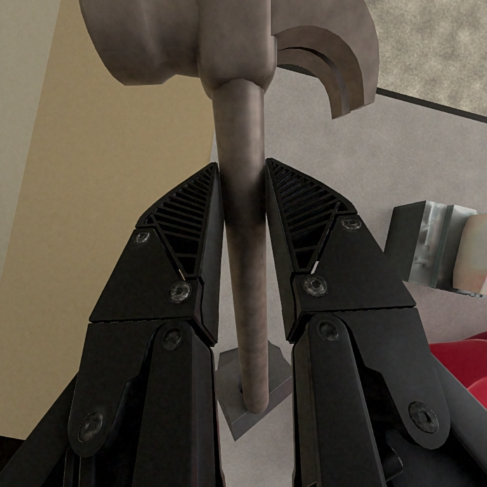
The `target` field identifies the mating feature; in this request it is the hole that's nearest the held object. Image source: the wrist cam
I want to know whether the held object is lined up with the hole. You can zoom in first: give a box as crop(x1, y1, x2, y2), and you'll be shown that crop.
crop(170, 320, 330, 480)
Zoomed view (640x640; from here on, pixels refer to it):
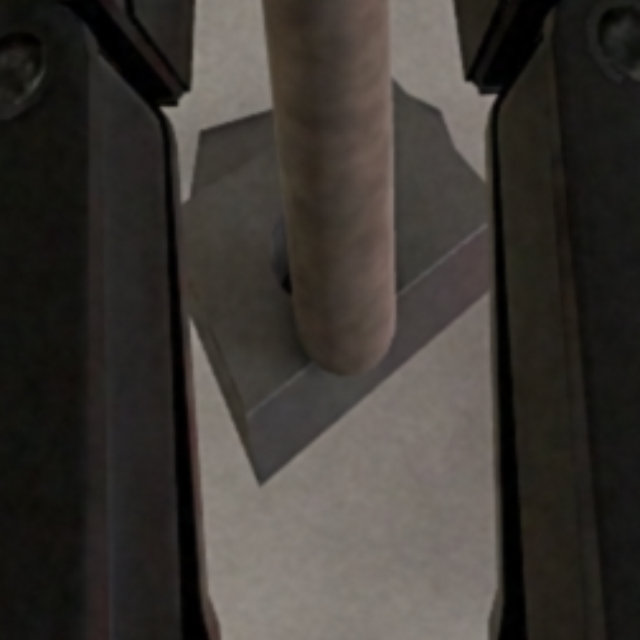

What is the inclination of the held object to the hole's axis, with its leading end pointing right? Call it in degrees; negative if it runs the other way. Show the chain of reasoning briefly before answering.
Leading end at (344, 314)
50 mm back along its center line: (335, 164)
If it were straight, that would be at (330, 159)
The difference has a component of 5.0 px right
At about 5.08 px/mm, that's 5.0 / 5.08 = 1.0 mm
Its back end leans asin(1.0 / 50) = 1° that way, so its leading end points left
Answer: -1

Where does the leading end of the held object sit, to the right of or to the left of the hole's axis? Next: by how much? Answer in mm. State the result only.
4.3 mm right

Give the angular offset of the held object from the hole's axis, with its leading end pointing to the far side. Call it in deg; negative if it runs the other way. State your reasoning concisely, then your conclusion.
Leading end at (344, 314)
50 mm back along its center line: (335, 164)
If it were straight, that would be at (330, 159)
The difference has a component of 5.0 px to the near side
At about 4.93 px/mm, that's 5.0 / 4.93 = 1.0 mm
Its back end leans asin(1.0 / 50) = 1° that way, so its leading end points to the far side
Answer: 1

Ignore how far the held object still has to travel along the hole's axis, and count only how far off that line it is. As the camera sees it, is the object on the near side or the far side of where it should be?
the near side
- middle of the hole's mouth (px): (319, 246)
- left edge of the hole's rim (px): (268, 252)
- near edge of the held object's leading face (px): (352, 376)
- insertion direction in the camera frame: [0.08, 0.93, 0.37]

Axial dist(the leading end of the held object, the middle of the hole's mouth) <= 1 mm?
yes
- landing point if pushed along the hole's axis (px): (345, 315)
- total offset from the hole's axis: 15.6 mm
